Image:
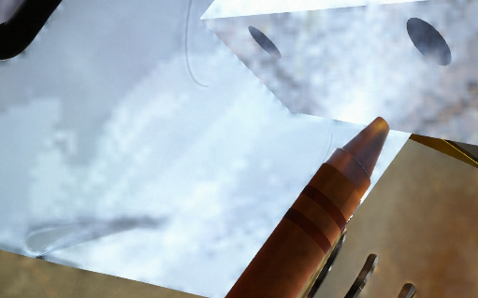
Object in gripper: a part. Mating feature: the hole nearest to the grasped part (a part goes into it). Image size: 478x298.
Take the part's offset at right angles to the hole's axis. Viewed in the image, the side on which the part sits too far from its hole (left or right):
Right
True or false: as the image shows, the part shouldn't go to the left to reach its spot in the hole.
False
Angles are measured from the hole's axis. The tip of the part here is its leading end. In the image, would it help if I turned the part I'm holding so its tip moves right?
No
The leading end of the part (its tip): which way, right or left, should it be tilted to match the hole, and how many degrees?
Left, 3.4°
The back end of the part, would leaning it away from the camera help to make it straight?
Yes
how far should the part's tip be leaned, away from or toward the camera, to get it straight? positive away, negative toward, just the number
-5.0°
